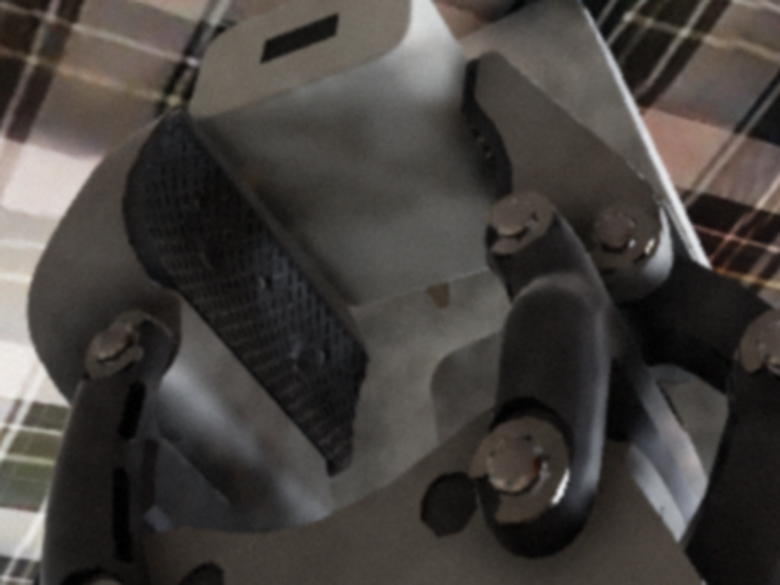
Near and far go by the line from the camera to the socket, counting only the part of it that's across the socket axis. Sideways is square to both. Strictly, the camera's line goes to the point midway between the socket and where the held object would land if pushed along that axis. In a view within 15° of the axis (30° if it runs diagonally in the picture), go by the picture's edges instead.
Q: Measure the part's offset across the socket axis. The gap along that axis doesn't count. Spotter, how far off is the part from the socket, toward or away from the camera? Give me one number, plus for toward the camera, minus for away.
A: -20 mm
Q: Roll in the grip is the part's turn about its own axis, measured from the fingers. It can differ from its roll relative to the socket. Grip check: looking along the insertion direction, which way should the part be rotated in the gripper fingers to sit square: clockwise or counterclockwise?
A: Counterclockwise
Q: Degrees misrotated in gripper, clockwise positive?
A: +7°
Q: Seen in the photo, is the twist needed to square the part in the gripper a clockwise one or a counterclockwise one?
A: It's a counterclockwise twist.
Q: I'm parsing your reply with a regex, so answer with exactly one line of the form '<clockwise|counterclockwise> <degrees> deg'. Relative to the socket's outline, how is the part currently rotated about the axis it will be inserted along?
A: clockwise 9 deg
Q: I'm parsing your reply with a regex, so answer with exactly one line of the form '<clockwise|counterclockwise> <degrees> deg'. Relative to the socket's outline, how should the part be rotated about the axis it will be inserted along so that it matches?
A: counterclockwise 9 deg
